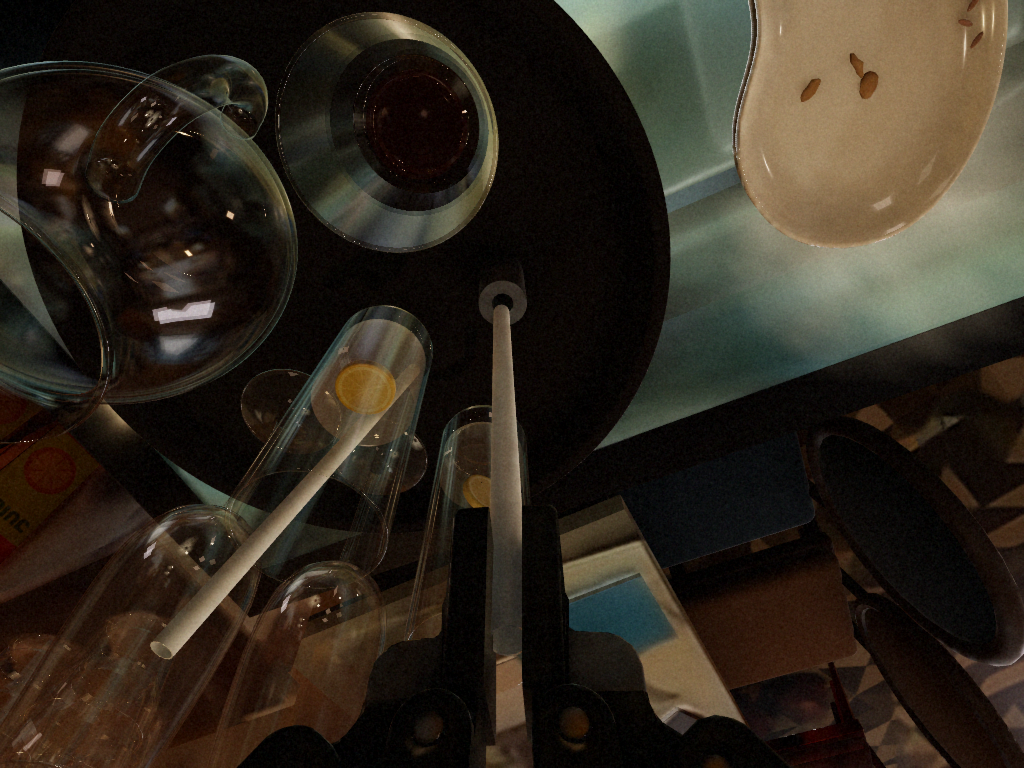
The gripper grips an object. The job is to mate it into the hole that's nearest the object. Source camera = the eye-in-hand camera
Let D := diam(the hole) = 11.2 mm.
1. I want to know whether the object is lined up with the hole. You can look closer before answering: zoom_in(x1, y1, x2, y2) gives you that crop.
zoom_in(450, 270, 550, 370)
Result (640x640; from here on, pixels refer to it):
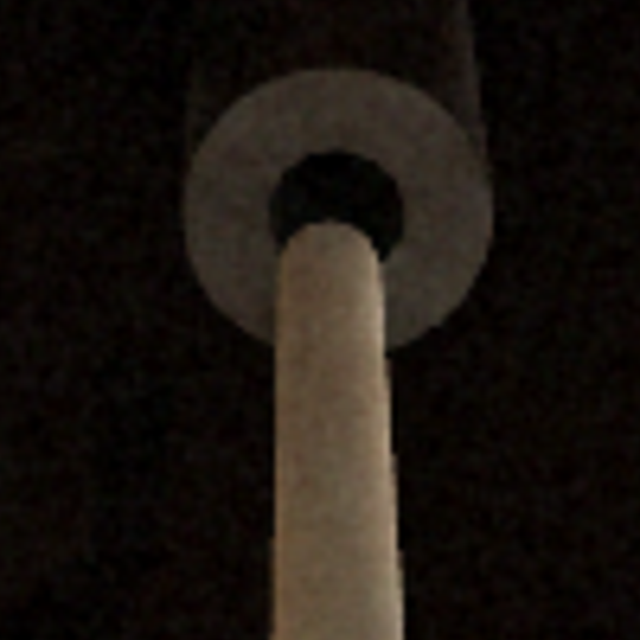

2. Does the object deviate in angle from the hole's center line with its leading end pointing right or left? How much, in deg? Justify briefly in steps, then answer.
Leading end at (328, 270)
50 mm back along its center line: (334, 497)
If it were straight, that would be at (334, 547)
The difference has a component of 1.2 px right
At about 14.99 px/mm, that's 1.2 / 14.99 = 0.1 mm
Its rear end leans asin(0.1 / 50) = 0° that way
So: 0 deg

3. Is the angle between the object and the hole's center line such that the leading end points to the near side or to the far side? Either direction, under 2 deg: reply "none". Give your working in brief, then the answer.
If it were straight, the object would be seen about 22° from end-on
It's seen about 17° from end-on
Its rear end leans 22 - 17 = 5° to the near side, so its leading end points to the far side
So: far side

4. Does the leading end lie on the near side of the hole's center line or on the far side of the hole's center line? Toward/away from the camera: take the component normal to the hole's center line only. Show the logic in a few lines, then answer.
Leading end at (328, 270), hole at (336, 215)
Gap along the axis ≈ 8.2 mm
Pushed straight in, it lands at (328, 232)
Its miss has a component of 16.5 px to the far side
Scale that way ≈ 11.66 px/mm
Offset = 16.5 / 11.66 = 1.4 mm
So: far side
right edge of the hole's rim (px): (406, 214)
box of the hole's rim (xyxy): [268, 150, 404, 279]
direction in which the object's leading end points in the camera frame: [-0.02, -0.42, 0.91]
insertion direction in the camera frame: [-0.02, -0.48, 0.88]
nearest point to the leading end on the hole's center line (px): (337, 253)
